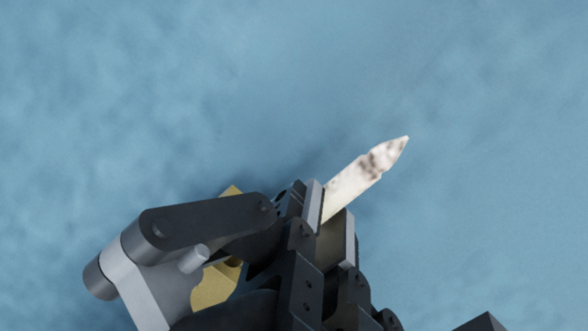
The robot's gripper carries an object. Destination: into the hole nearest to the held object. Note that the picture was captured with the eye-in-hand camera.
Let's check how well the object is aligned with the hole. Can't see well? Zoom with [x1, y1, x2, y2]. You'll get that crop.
[210, 210, 310, 310]
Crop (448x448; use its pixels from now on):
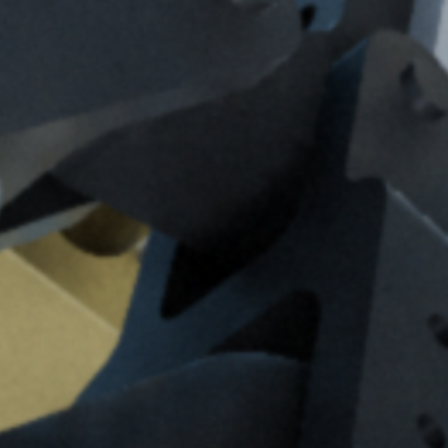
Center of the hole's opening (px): [90, 198]
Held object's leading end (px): [152, 261]
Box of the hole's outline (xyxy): [37, 141, 142, 257]
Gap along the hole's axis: 2 mm
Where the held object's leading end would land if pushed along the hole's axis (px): [141, 268]
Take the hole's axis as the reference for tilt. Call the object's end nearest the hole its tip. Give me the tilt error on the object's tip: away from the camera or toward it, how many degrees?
Toward the camera, 11°
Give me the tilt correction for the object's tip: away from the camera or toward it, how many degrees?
Away from the camera, 11°
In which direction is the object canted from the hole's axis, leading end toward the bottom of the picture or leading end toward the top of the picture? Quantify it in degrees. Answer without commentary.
Down, 2°
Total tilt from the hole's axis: 11°
